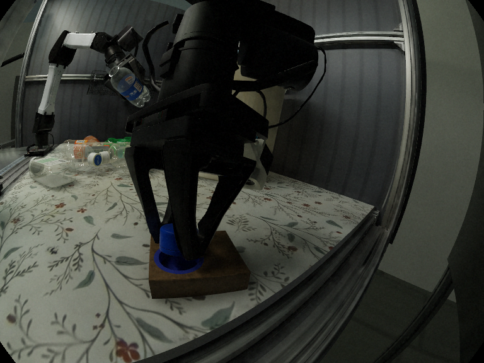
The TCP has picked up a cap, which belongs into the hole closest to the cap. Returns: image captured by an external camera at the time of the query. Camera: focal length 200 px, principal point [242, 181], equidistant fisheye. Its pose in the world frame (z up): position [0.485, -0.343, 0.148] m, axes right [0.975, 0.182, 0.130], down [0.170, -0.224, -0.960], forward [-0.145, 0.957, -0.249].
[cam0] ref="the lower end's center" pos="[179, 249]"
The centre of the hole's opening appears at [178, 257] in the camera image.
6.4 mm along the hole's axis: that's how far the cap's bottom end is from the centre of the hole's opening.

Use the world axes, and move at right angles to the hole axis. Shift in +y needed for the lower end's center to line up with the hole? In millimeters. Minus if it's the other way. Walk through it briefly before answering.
Move right ≈ -0.3 mm, along [0.89, 0.45, 0.00]
Move away from the camera ≈ -2.2 mm, along [-0.45, 0.89, 0.00]
y: -0.3 × 0.45 + -2.2 × 0.89 = -2.1 mm
=> -2.1
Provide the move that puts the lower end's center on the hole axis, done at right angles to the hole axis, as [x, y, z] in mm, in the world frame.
[0.7, -2.1, 0.0]
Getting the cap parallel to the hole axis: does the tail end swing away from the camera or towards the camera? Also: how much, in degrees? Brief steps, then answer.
If it were straight, the cap would be seen about 55° from end-on
It's seen about 69° from end-on
Its tail end leans 69 - 55 = 14° away from the camera, so its lower end points towards the camera
=> Towards, 14°
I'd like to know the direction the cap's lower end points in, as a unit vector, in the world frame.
[0.09, -0.23, -0.97]
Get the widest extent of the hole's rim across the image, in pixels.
41 px
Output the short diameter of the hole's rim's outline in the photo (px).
25 px
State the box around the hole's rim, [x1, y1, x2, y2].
[158, 245, 199, 270]
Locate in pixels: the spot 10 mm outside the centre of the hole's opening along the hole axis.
[178, 246]
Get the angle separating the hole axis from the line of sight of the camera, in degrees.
53°
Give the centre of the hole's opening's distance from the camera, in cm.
16.1 cm
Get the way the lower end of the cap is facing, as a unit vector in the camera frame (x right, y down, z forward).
[-0.08, 1.00, 0.01]
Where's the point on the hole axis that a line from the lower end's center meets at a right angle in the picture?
[178, 250]
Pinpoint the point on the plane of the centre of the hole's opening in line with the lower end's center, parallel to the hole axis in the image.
[179, 255]
